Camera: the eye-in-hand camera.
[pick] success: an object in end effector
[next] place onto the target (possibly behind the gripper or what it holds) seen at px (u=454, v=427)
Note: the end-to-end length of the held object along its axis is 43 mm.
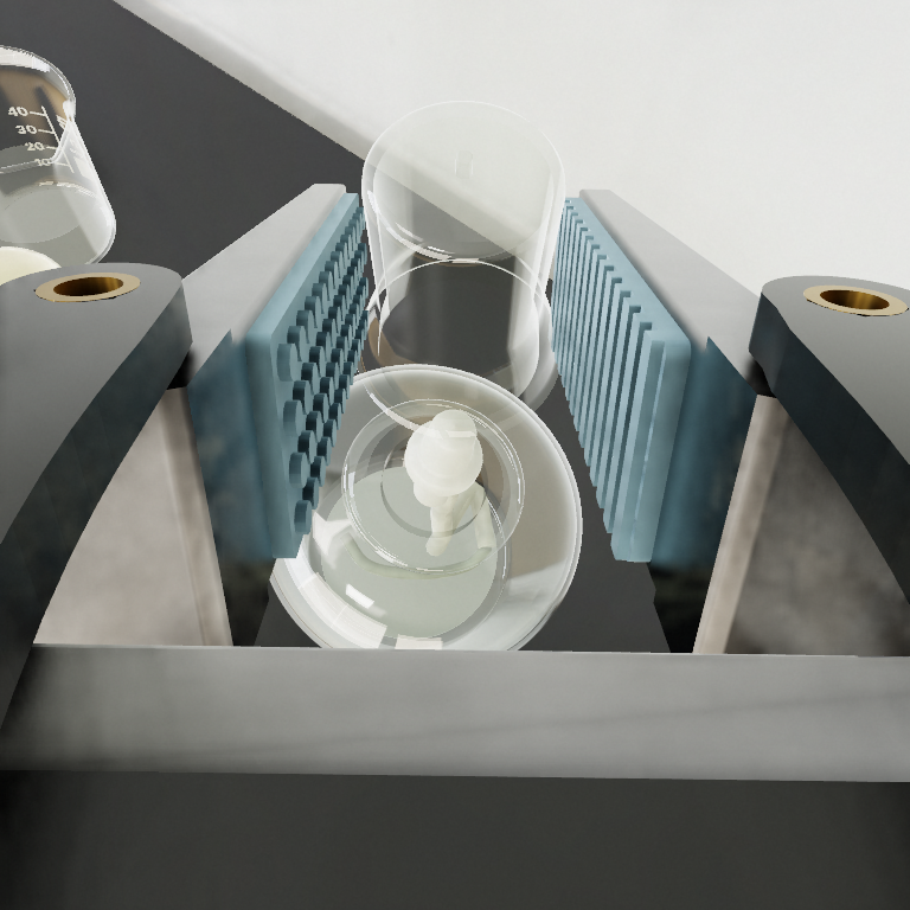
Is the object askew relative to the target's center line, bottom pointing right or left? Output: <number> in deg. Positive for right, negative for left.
+7

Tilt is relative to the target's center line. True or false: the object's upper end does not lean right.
true

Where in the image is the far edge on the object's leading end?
(486, 264)

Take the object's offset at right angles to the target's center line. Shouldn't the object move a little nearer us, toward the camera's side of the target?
No

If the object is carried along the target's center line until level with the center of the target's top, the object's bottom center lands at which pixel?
(435, 426)

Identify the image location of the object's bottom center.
(458, 346)

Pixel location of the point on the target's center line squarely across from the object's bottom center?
(483, 348)

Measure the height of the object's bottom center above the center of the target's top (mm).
33.1 mm
